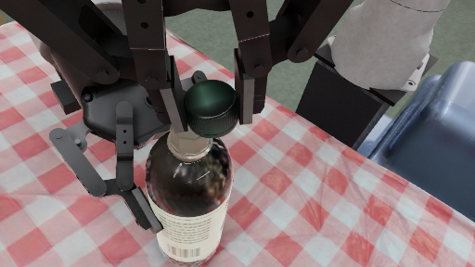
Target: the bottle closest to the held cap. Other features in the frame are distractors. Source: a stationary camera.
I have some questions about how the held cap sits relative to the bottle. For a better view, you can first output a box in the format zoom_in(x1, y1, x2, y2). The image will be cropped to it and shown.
zoom_in(140, 30, 270, 160)
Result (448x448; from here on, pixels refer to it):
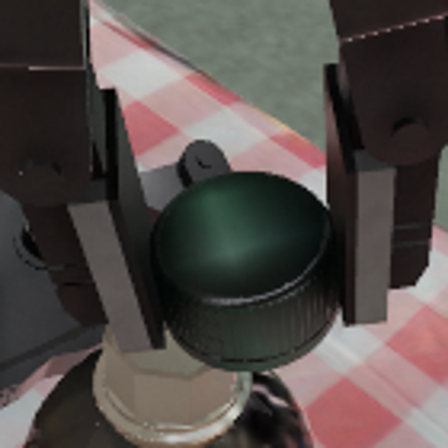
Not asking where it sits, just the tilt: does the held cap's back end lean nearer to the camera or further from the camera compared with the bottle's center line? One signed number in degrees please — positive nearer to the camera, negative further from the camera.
4
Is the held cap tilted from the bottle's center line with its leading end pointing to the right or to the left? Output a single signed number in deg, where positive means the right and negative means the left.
9
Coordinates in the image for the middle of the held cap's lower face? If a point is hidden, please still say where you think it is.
[251, 301]
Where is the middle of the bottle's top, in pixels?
[174, 326]
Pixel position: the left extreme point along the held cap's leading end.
[164, 303]
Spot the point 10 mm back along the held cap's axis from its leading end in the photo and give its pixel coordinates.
[246, 263]
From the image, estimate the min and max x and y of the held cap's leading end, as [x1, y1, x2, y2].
[164, 234, 339, 374]
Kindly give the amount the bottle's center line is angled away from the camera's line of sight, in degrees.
40
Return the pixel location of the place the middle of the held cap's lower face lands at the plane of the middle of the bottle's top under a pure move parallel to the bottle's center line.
[248, 332]
